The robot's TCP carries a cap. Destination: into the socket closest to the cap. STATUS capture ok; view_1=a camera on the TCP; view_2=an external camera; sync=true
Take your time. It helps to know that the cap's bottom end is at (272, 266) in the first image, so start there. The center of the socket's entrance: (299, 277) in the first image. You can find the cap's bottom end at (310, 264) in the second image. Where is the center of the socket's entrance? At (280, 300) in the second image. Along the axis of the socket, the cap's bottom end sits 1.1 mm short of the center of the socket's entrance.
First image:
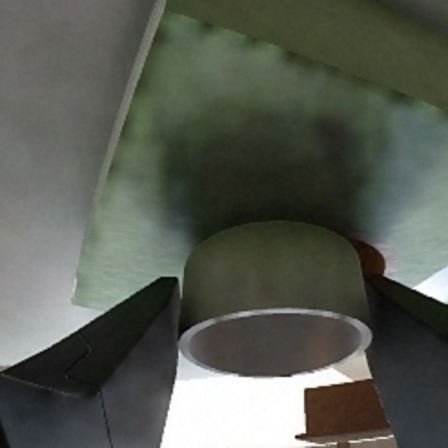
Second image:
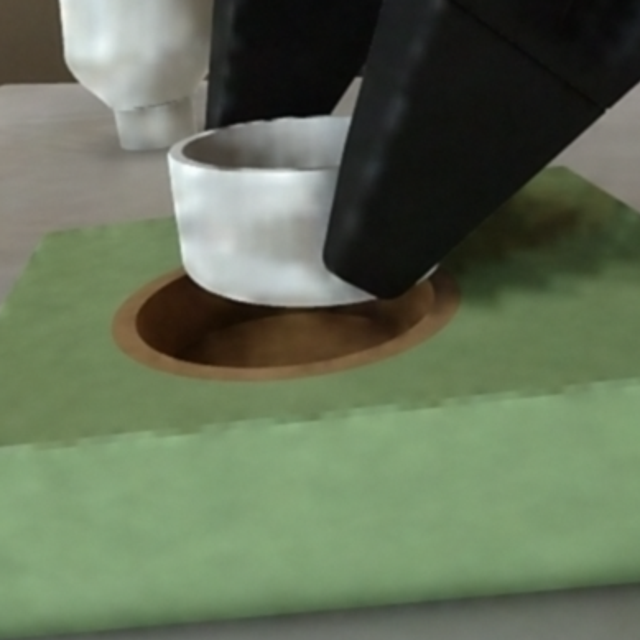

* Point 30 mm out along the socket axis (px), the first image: (304, 404)
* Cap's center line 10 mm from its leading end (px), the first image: (273, 307)
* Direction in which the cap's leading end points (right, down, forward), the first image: [-0.01, -0.78, 0.63]
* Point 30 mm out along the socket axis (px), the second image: (254, 93)
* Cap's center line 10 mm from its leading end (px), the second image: (307, 201)
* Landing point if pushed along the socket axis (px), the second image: (311, 271)
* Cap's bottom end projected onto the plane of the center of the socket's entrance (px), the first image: (272, 261)
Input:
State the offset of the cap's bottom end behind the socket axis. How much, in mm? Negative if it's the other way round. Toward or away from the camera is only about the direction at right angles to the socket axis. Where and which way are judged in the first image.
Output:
-9.1
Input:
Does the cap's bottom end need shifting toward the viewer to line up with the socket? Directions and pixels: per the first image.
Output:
No
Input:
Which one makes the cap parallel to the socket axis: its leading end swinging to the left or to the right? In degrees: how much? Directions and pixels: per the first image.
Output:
1 degree right
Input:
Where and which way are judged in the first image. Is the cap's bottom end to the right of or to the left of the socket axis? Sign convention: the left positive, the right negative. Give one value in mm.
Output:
5.9
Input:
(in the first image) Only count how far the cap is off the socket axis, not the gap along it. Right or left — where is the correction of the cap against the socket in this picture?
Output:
Right
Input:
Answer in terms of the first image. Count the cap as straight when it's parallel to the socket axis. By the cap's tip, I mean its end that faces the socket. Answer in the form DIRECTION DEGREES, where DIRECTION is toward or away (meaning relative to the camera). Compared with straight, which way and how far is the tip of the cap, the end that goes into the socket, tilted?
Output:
away 3
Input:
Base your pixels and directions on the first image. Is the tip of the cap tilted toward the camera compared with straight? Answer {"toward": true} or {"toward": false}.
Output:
{"toward": false}
